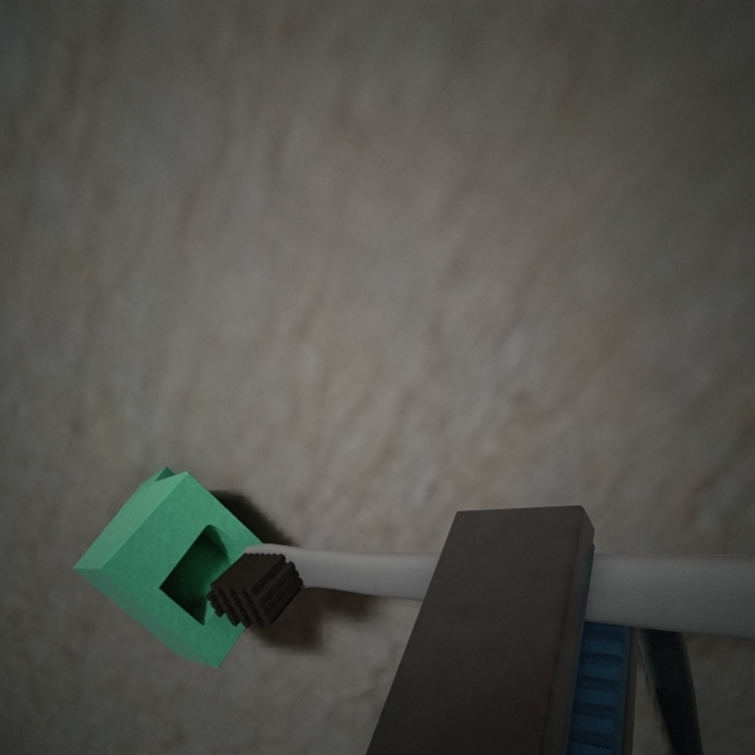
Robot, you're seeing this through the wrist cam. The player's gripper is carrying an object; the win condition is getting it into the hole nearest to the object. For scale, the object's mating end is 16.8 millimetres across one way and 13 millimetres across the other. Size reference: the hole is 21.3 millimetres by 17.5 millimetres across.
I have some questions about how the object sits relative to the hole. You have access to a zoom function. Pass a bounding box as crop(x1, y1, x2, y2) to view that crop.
crop(80, 345, 490, 755)
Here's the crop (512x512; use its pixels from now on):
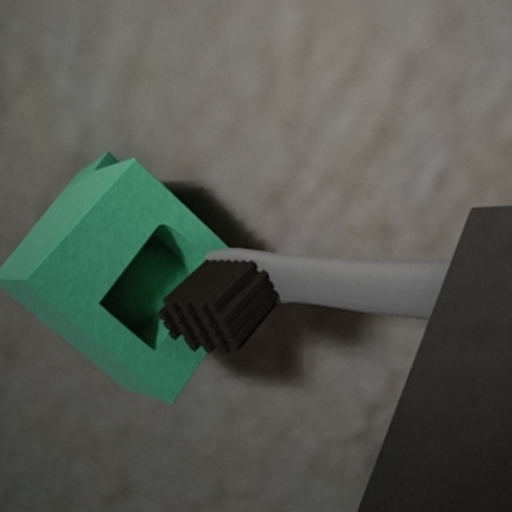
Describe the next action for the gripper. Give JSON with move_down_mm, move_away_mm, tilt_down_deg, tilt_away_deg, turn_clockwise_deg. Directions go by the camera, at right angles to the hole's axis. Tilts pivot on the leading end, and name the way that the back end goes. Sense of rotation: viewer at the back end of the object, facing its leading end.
{"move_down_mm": -2.2, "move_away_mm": -2.0, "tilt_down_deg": -1, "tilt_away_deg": -14, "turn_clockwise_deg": -14}
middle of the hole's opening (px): (160, 284)
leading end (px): (188, 296)
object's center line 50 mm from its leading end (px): (382, 309)
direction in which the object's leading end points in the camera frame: [-0.78, 0.17, 0.60]
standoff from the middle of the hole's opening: 10.4 mm
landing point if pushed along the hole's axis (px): (168, 295)
